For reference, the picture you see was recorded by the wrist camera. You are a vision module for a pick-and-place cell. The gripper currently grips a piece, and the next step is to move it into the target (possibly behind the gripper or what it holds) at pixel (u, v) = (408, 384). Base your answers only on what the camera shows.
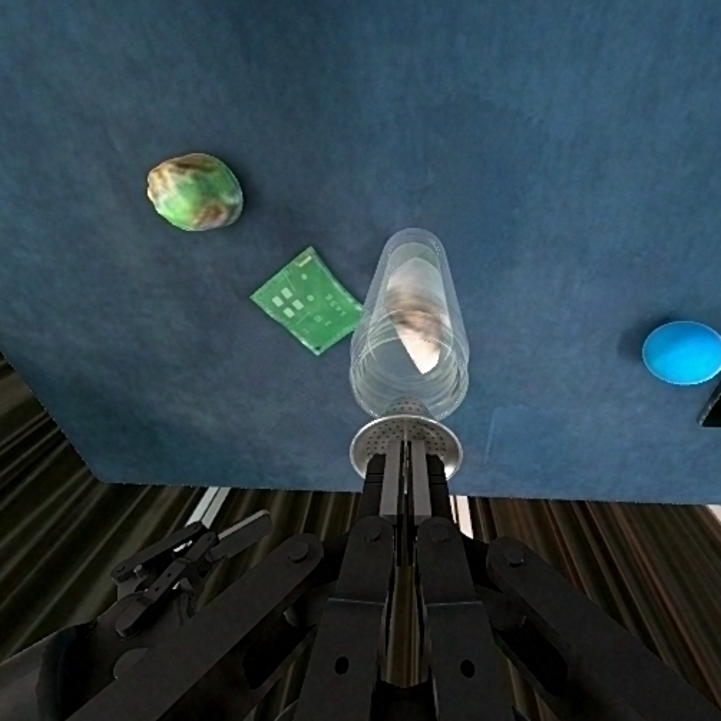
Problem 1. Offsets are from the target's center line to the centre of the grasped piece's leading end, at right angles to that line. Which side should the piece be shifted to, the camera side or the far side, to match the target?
The camera side, 16 mm.

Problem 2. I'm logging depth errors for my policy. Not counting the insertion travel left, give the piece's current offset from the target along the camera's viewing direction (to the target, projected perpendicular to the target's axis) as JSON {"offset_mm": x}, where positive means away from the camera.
{"offset_mm": 16}

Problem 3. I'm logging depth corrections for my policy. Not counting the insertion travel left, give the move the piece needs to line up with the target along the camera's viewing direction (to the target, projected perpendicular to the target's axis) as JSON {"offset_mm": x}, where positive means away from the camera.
{"offset_mm": -16}
